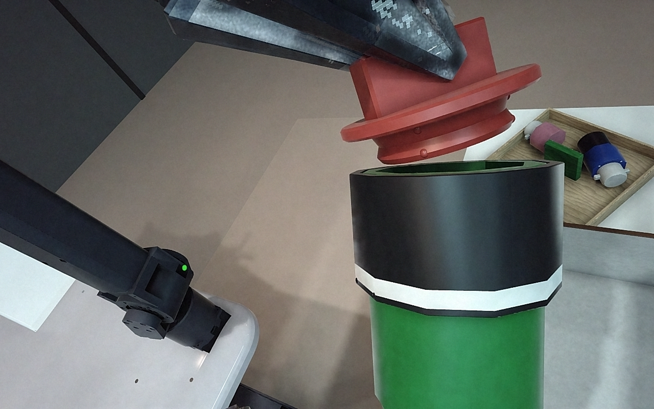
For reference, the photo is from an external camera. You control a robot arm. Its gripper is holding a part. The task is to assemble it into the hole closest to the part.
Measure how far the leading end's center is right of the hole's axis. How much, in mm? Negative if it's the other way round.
-1
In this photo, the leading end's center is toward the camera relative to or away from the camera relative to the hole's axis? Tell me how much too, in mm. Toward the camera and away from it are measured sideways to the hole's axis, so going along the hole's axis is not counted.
Unclear from this view: probably between 14 mm toward and 7 mm away. I'd look again from closer, or from another side.
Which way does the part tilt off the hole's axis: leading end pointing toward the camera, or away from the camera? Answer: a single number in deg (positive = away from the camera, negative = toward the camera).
10
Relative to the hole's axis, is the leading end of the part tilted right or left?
Right
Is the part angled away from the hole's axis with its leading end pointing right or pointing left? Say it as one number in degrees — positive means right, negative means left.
13
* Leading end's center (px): [442, 142]
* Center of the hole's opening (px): [448, 166]
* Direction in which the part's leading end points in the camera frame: [0.33, 0.92, 0.22]
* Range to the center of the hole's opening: 12.4 cm
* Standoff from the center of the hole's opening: 8 mm
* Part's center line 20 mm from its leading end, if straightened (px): [440, 75]
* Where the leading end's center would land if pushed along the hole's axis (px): [443, 167]
